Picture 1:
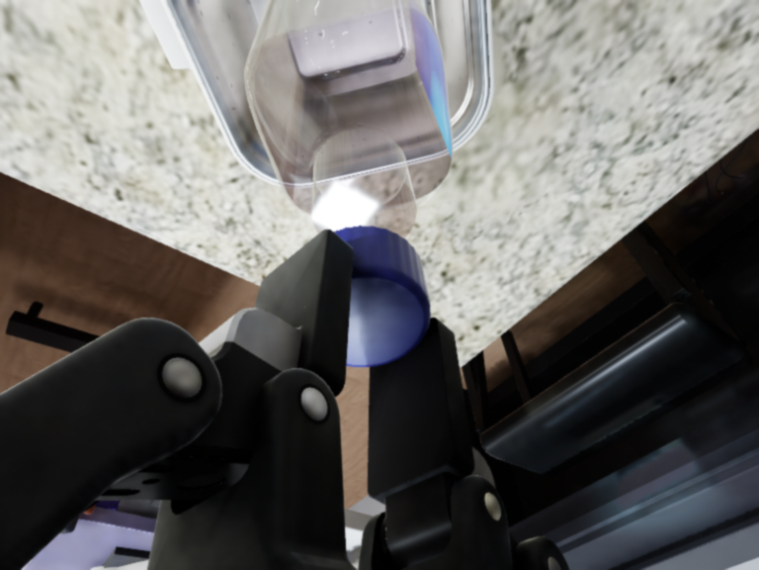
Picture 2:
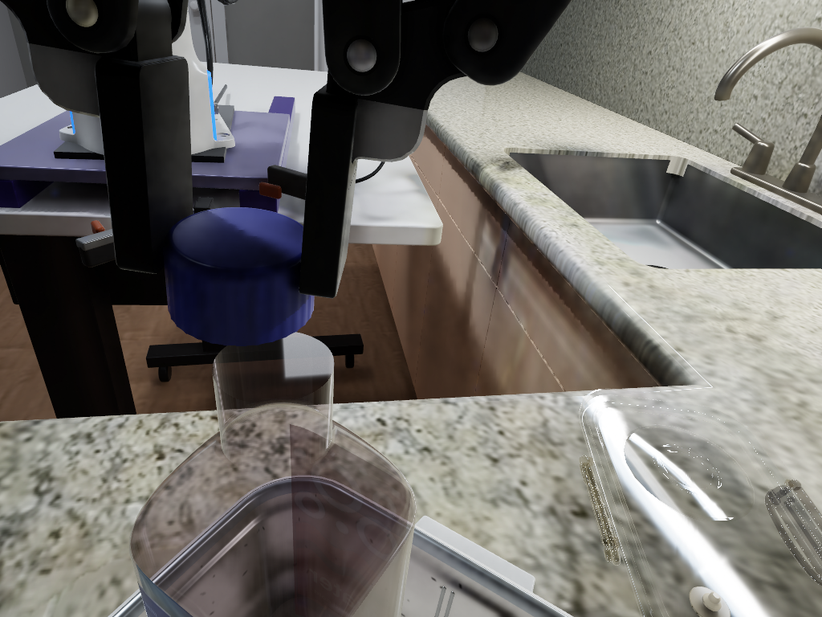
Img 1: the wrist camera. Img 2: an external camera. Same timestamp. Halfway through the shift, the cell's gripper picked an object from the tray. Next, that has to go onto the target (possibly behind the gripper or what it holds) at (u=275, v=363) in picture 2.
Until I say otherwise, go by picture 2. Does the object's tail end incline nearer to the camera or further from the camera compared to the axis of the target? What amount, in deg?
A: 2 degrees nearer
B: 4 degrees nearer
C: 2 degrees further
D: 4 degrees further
B
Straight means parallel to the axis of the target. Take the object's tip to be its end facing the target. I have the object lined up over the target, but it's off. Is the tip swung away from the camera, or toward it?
Away from the camera.
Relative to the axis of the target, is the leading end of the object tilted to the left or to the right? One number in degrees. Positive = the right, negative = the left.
-2
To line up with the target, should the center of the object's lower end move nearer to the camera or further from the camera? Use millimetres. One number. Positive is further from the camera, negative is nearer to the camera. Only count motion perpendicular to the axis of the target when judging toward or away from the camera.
-12.1
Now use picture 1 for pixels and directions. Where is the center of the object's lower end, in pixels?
(361, 279)
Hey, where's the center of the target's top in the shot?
(364, 214)
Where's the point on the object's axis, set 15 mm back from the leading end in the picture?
(364, 319)
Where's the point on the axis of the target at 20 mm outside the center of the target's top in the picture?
(369, 267)
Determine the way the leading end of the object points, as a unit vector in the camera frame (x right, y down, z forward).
[-0.08, -0.61, 0.79]
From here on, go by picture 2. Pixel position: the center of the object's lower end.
(243, 302)
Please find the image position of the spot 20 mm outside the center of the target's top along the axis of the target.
(271, 282)
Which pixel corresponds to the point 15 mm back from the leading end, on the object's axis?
(242, 243)
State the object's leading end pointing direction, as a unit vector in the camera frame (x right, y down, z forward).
[-0.15, 0.82, 0.56]
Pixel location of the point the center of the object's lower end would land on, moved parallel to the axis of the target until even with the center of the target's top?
(246, 334)
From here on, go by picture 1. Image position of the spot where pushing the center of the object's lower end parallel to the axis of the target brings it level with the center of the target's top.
(360, 257)
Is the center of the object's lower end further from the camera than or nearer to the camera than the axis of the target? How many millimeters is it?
further, 13.3 mm
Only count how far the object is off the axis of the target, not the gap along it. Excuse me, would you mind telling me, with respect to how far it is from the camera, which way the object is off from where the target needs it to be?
Too far from the camera
